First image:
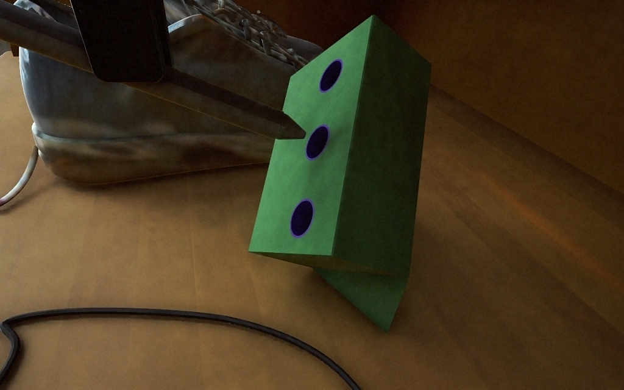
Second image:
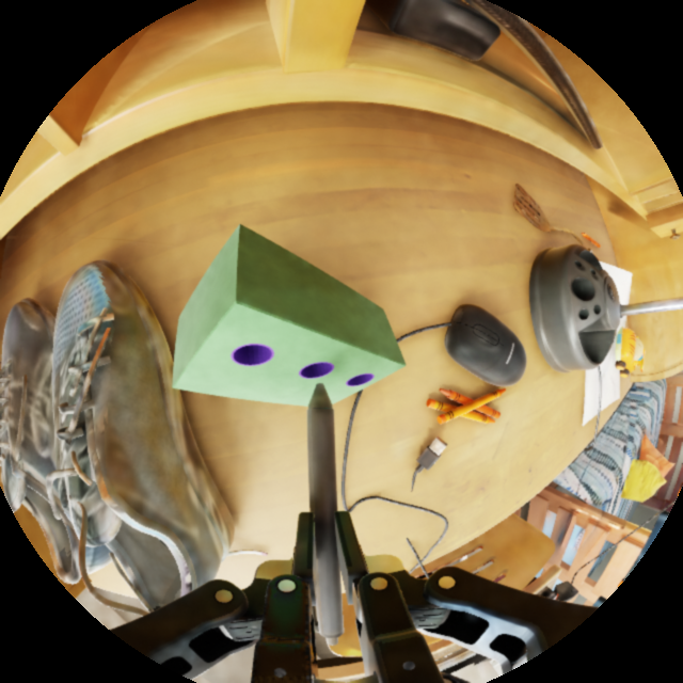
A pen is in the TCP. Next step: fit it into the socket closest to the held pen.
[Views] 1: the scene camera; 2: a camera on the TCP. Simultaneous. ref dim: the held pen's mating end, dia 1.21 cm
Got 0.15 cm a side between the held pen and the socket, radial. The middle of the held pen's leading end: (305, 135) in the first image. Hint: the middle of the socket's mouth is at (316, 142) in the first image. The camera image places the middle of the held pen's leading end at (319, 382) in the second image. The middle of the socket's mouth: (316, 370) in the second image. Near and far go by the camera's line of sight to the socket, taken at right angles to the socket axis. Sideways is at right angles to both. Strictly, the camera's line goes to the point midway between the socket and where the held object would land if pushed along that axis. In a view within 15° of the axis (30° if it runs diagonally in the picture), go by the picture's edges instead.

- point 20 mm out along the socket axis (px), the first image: (278, 122)
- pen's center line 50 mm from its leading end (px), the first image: (186, 90)
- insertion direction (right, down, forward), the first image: [0.79, 0.31, 0.53]
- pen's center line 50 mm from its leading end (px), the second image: (323, 493)
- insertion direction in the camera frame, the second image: [-0.24, -0.84, 0.49]
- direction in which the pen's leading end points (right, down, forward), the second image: [-0.04, -0.93, 0.37]
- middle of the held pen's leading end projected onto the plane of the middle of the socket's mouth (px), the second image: (317, 370)
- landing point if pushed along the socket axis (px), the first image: (317, 141)
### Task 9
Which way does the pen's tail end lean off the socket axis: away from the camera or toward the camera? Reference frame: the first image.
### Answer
away
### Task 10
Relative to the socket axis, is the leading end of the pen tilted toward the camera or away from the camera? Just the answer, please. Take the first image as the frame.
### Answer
toward
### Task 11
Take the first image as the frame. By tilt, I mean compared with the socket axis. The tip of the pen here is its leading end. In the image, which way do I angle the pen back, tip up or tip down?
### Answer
Tip down
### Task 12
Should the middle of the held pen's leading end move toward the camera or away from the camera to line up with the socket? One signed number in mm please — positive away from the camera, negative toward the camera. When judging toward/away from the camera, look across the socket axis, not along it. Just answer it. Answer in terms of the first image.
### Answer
0.3
